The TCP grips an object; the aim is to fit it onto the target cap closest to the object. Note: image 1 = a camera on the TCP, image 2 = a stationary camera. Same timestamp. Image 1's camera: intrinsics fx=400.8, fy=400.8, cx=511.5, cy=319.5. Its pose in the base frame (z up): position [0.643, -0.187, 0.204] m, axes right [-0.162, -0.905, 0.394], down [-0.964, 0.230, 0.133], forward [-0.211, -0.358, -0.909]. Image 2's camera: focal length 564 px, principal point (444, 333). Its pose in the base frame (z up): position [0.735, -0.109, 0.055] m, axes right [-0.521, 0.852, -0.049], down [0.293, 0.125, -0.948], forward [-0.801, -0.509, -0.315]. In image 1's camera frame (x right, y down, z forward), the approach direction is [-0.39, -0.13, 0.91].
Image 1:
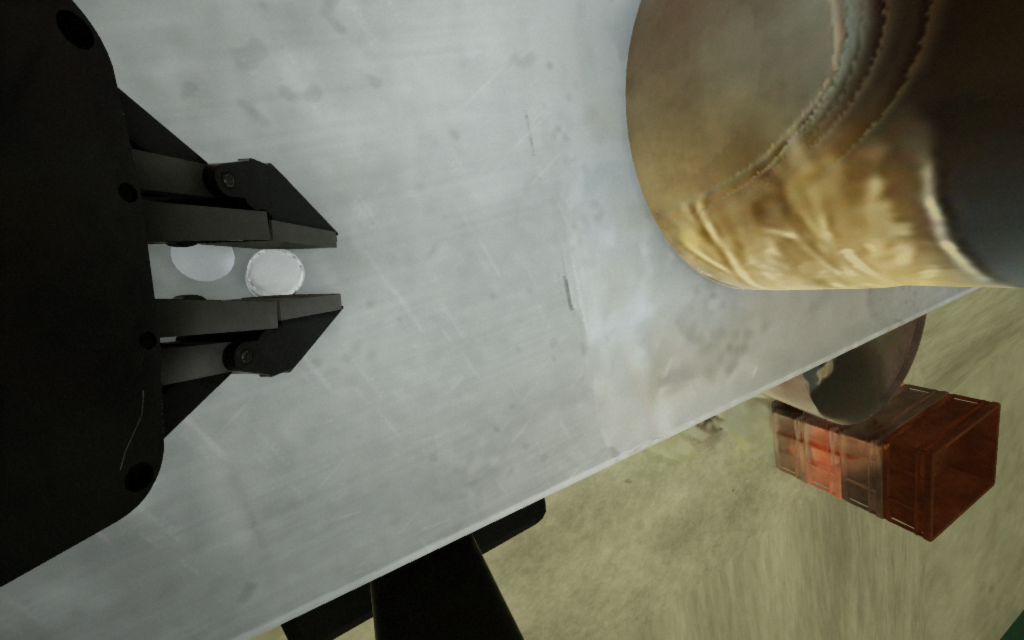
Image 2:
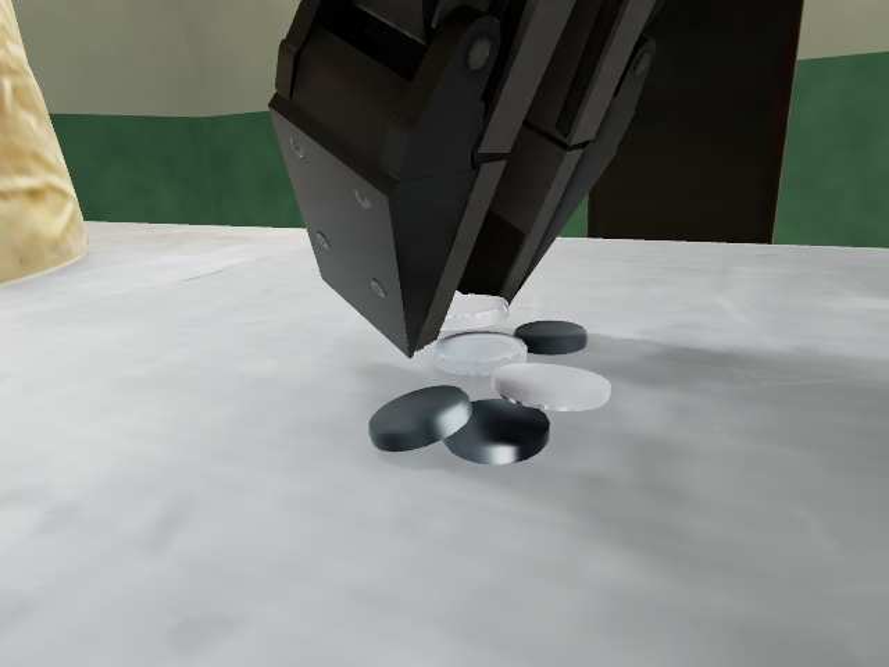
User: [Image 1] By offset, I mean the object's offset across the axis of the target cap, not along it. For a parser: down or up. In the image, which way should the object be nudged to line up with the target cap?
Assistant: down
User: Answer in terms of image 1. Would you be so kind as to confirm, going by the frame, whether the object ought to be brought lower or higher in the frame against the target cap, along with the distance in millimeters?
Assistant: Lower, 2.7 mm
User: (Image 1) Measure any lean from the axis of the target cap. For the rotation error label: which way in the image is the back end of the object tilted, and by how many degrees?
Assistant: Right, 3.5°
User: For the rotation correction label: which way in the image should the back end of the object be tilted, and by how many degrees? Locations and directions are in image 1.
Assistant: Left, 3.5°
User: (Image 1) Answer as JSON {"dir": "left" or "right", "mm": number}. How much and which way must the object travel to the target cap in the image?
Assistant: {"dir": "left", "mm": 2.3}
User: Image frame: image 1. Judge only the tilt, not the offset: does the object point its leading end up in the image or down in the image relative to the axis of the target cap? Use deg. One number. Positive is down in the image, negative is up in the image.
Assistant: -0.5
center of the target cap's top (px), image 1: (273, 278)
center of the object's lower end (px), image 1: (277, 272)
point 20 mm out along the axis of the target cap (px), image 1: (264, 281)
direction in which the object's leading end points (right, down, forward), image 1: [-0.45, -0.14, 0.88]
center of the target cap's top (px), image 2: (478, 344)
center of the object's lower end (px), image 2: (460, 317)
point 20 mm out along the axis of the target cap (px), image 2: (475, 245)
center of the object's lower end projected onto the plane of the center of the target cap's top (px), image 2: (461, 346)
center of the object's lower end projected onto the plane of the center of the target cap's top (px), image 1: (279, 272)
